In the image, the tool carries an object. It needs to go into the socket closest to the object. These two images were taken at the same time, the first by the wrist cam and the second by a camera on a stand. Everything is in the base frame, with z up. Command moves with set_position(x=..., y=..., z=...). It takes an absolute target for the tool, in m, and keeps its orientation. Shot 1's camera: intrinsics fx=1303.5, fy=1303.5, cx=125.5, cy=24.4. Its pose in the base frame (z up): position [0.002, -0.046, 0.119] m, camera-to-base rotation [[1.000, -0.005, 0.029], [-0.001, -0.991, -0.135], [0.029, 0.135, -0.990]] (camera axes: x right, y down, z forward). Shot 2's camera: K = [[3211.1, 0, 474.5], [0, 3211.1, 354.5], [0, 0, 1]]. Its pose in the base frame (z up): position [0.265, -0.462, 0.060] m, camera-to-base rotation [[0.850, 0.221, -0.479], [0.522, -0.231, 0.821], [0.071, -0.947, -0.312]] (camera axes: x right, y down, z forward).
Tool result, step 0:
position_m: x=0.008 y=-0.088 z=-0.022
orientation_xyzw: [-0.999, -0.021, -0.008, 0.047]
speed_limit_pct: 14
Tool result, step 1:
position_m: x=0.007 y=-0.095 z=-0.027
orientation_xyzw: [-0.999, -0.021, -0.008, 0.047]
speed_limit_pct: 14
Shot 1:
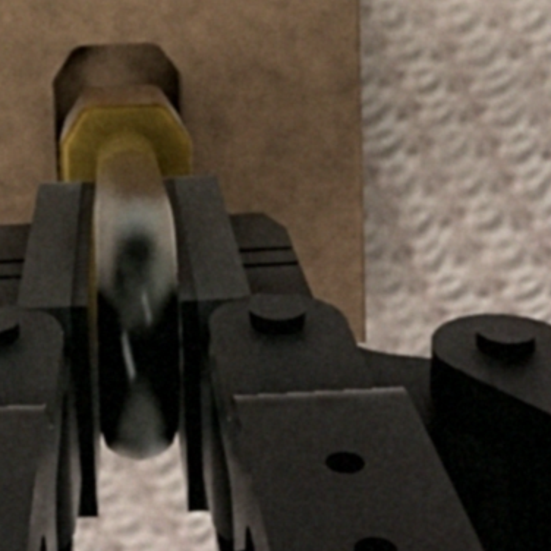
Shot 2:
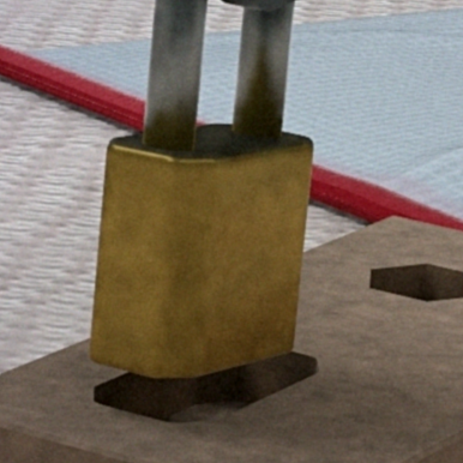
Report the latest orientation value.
[-0.999, -0.021, -0.008, 0.047]
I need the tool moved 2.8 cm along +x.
set_position(x=0.035, y=-0.095, z=-0.027)
